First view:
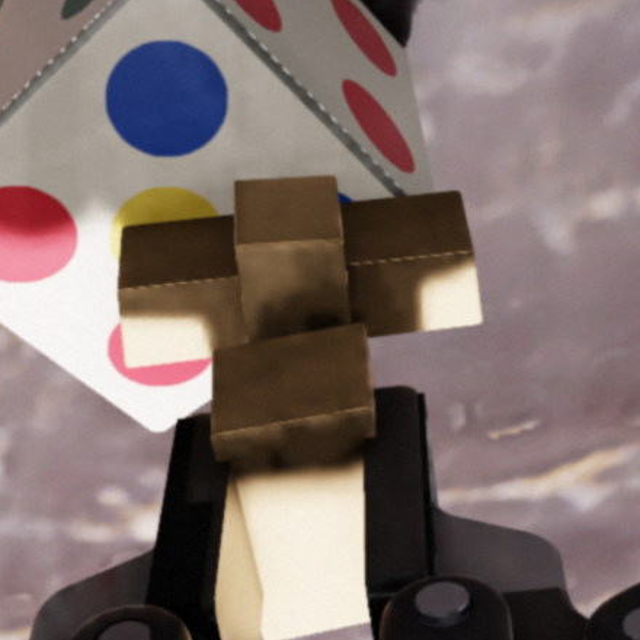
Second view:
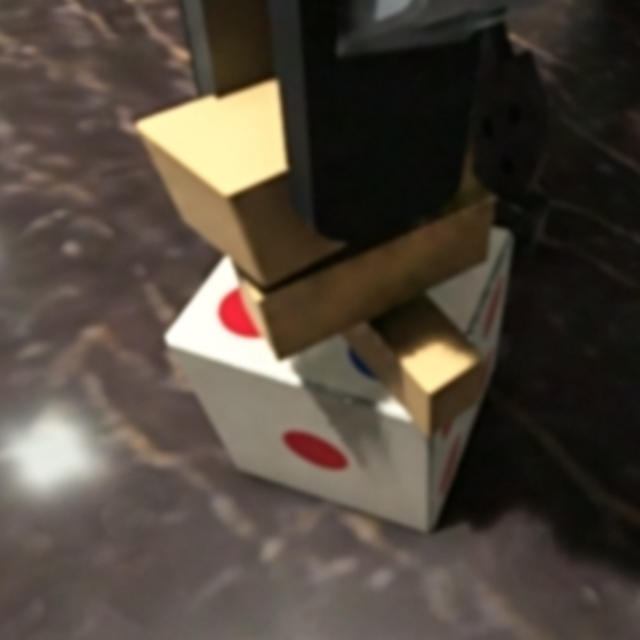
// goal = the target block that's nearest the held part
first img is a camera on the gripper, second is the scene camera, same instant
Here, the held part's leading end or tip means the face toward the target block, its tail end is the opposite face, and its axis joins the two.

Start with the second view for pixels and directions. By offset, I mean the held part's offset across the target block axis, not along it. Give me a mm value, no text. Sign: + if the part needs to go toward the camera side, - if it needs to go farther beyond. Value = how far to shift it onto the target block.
-2.0
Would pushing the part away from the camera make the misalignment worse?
No
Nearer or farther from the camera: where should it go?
farther
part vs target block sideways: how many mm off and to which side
4.4 mm, left
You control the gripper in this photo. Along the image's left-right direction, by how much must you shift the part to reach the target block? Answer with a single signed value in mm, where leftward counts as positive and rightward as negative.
-4.4 mm
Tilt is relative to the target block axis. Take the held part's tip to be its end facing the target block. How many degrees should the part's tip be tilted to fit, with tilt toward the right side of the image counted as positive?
-3°
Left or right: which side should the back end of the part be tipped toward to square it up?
Right
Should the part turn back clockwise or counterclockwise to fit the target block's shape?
clockwise
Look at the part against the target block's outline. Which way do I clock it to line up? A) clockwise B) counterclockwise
A
